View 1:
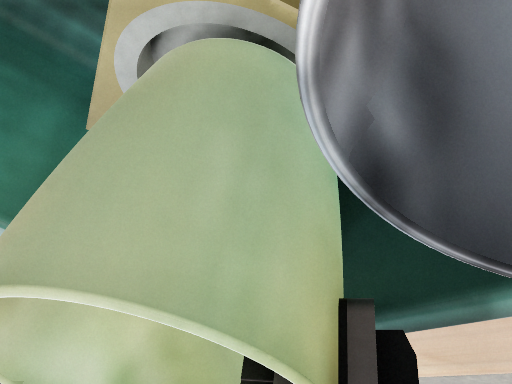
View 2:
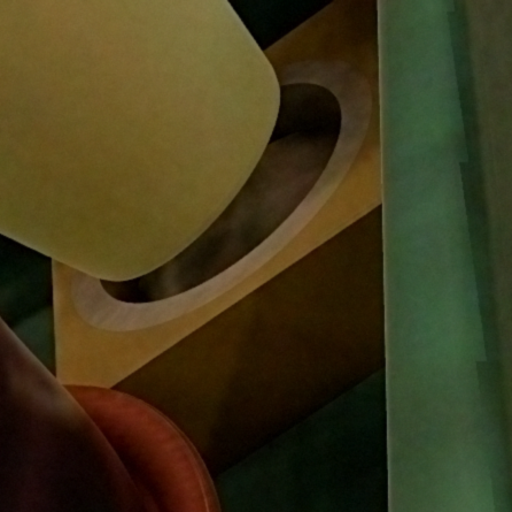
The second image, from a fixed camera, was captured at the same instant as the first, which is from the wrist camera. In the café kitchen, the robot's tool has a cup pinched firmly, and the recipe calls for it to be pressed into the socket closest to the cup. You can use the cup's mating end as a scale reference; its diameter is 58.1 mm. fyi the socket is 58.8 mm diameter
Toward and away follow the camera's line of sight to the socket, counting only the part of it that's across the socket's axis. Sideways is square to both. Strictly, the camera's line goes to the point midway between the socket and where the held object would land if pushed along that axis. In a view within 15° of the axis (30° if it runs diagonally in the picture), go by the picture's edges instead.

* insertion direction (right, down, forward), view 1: [0.24, -0.84, 0.49]
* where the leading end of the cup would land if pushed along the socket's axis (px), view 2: [202, 193]
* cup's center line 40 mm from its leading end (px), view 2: [35, 46]
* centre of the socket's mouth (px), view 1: [232, 101]
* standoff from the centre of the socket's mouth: 5.5 mm
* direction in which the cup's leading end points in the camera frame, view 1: [0.21, -0.76, 0.61]
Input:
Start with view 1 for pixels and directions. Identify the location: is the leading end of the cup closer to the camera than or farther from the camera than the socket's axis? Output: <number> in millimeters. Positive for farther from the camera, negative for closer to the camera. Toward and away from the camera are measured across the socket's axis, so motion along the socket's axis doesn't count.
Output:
-2.9
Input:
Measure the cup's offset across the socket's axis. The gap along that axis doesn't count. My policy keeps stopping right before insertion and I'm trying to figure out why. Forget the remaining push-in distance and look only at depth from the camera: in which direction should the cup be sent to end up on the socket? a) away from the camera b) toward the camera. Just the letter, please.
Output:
a
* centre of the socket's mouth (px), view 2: [216, 189]
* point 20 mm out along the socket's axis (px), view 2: [154, 117]
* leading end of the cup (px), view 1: [237, 112]
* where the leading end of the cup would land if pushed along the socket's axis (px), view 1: [242, 98]
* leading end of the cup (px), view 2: [185, 174]
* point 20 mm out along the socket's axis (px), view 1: [213, 155]
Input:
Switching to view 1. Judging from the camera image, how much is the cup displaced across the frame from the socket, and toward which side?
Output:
2.7 mm toward the right
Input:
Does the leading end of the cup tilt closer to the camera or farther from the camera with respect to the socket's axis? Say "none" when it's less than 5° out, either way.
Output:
farther
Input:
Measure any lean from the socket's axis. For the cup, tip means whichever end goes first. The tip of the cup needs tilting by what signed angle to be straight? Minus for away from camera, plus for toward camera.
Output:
+8°
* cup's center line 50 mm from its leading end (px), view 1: [188, 258]
